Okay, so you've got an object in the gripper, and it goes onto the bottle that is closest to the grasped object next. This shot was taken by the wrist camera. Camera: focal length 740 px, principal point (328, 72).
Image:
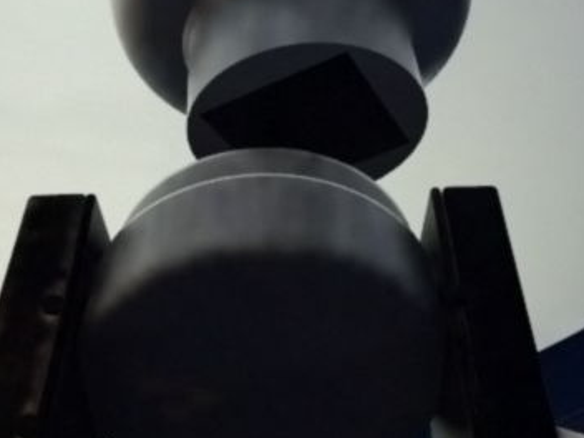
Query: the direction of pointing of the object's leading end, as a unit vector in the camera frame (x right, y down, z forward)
[-0.06, -0.51, 0.86]

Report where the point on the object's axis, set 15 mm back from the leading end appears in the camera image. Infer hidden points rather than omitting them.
(265, 371)

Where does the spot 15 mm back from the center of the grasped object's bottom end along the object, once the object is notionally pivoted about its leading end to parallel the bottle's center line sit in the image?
(274, 391)

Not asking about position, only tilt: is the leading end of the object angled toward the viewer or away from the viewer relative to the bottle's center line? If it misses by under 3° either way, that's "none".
away

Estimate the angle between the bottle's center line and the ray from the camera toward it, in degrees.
50°

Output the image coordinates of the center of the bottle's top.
(309, 130)

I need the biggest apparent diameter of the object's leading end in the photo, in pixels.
297 px

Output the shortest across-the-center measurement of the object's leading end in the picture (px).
216 px

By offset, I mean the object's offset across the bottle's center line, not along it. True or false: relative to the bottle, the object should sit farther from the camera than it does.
False

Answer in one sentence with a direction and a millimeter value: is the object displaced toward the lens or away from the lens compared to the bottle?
It is displaced 6.3 mm away from the lens.

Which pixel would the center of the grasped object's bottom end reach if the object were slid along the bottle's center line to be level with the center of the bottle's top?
(261, 163)

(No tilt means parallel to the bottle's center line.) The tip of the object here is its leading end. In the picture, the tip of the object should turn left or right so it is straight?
left

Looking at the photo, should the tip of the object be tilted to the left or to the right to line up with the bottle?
To the left.

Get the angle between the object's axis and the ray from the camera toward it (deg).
45°

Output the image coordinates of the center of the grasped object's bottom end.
(267, 267)
